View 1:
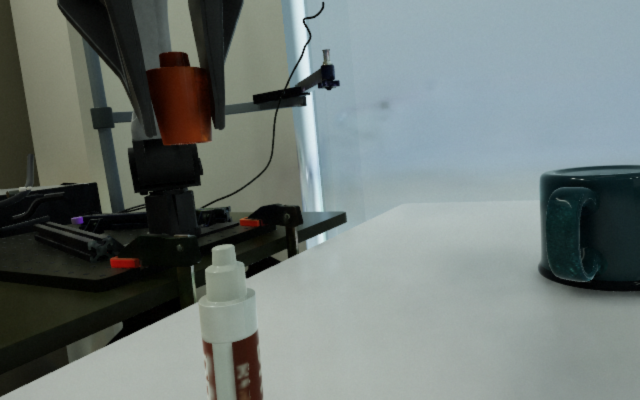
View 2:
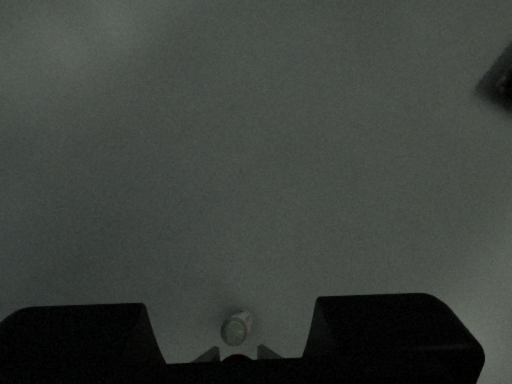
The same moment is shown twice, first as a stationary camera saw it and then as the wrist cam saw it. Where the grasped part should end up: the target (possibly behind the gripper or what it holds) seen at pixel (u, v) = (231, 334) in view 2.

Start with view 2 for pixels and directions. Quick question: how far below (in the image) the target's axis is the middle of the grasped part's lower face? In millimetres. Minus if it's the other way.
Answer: +12.4

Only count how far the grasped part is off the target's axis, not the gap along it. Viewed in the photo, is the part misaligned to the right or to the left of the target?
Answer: Right

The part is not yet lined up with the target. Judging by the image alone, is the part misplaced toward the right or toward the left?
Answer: Toward the right

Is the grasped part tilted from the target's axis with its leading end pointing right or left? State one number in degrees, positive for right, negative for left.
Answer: +1
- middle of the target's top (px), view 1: (222, 246)
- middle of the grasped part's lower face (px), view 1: (188, 143)
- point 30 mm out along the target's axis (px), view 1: (210, 145)
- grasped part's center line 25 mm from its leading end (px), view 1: (179, 61)
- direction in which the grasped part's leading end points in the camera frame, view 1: [0.08, 0.99, 0.12]
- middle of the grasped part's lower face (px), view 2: (238, 370)
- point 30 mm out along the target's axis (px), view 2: (227, 341)
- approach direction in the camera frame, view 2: [0.00, 0.31, 0.95]
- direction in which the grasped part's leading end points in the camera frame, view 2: [0.01, 0.32, 0.95]
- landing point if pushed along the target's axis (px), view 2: (241, 358)
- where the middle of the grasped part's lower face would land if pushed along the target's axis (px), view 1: (200, 242)

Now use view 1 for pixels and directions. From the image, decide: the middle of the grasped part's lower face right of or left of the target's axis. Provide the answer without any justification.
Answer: left

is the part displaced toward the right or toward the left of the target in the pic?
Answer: toward the left

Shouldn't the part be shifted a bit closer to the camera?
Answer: Yes

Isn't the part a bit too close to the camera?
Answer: No
